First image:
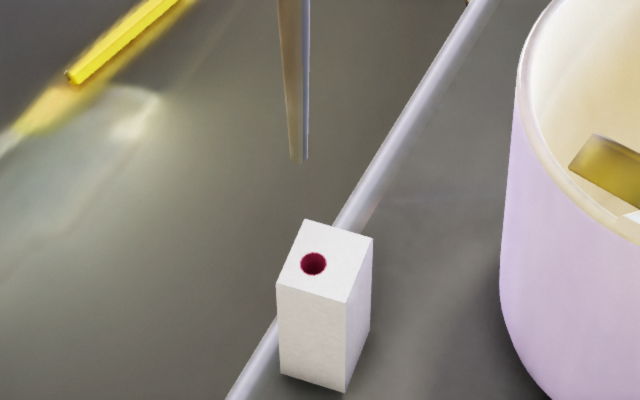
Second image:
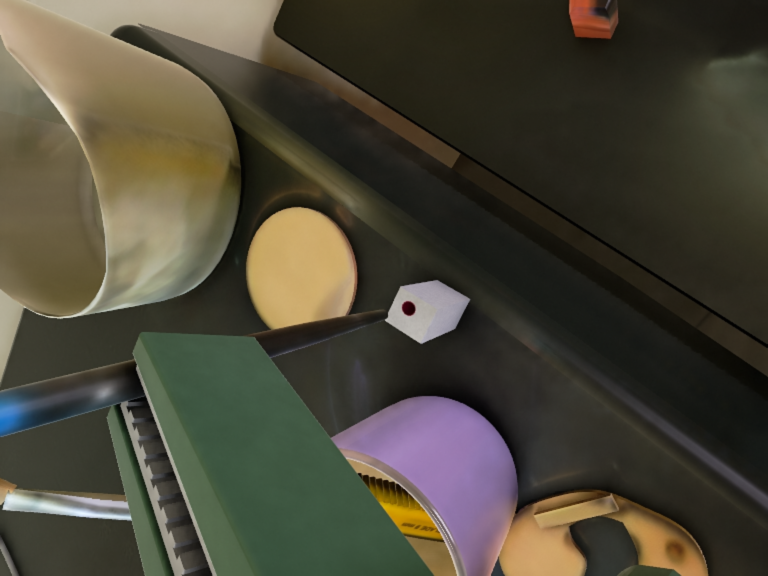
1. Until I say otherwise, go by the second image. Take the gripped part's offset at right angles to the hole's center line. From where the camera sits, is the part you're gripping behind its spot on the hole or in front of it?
In front

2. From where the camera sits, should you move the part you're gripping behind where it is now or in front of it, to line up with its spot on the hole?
Behind
